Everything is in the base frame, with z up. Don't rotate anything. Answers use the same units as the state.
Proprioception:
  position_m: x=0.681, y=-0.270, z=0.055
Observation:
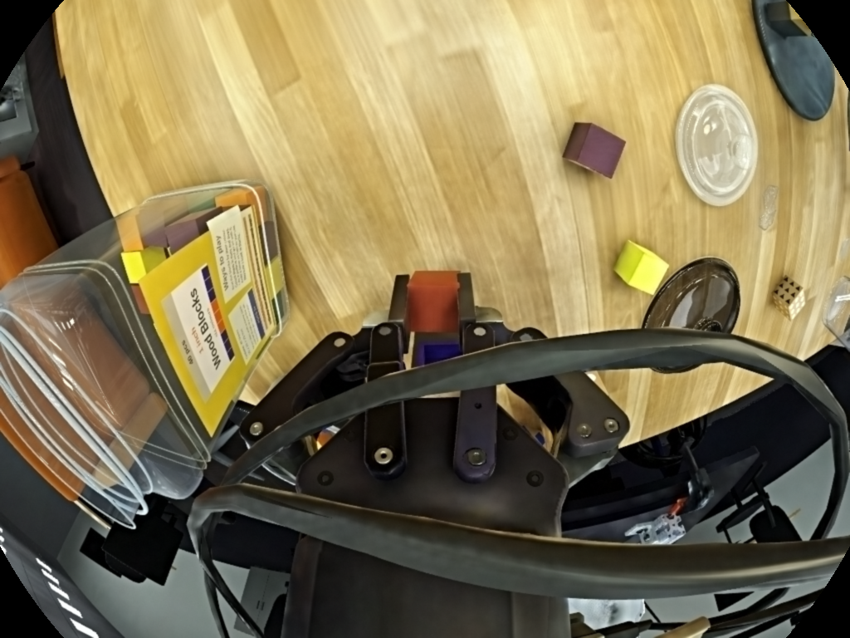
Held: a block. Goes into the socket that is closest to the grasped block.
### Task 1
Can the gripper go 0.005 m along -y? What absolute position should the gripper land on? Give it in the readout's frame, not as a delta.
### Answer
x=0.681, y=-0.275, z=0.055
